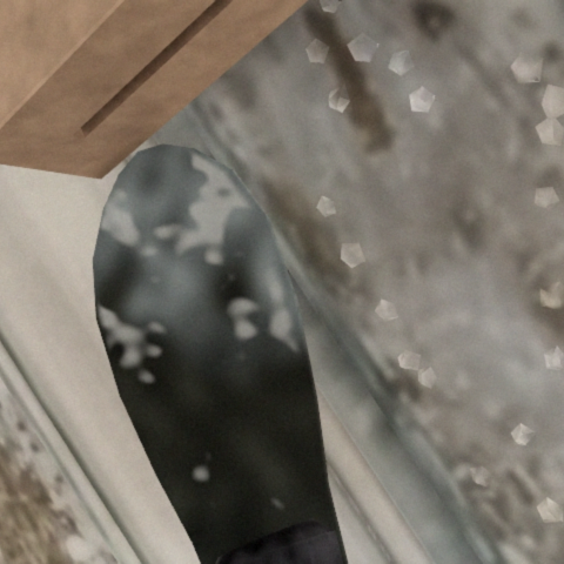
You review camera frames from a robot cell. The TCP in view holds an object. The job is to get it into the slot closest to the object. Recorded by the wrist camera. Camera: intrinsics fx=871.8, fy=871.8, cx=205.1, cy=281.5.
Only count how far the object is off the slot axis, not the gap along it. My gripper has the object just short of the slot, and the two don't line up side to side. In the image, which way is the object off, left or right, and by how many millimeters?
Left, 7.2 mm
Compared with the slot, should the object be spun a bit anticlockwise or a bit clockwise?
anticlockwise
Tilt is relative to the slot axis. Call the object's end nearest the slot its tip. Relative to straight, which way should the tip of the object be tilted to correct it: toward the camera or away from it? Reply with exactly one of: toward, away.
toward
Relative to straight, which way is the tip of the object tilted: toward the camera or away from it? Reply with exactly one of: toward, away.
away
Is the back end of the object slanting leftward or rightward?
It slants leftward.
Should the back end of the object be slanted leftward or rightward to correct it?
It should be slanted rightward.
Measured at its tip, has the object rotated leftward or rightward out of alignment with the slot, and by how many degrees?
Rightward, 1.7°
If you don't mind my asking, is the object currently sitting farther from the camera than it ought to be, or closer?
farther
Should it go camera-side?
Yes.
